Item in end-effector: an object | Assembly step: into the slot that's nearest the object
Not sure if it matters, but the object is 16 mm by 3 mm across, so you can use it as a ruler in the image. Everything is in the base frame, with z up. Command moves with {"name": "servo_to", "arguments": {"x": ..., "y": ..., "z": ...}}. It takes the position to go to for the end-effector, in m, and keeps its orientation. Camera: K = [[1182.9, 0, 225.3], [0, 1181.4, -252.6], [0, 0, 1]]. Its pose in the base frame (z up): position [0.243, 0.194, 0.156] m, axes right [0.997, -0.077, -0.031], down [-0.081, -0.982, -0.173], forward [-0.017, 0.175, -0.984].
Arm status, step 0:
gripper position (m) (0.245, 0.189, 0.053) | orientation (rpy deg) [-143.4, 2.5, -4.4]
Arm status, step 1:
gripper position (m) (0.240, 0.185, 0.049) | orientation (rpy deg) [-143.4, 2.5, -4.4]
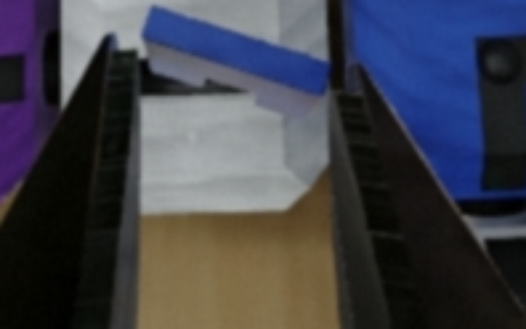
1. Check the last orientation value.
[-143.4, 2.5, -4.4]

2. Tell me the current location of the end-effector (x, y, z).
(0.240, 0.185, 0.049)

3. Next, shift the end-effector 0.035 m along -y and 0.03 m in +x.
{"name": "servo_to", "arguments": {"x": 0.270, "y": 0.150, "z": 0.049}}

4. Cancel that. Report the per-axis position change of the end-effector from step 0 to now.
(-0.005, -0.004, -0.004)

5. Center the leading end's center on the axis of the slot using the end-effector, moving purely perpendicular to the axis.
{"name": "servo_to", "arguments": {"x": 0.236, "y": 0.186, "z": 0.049}}
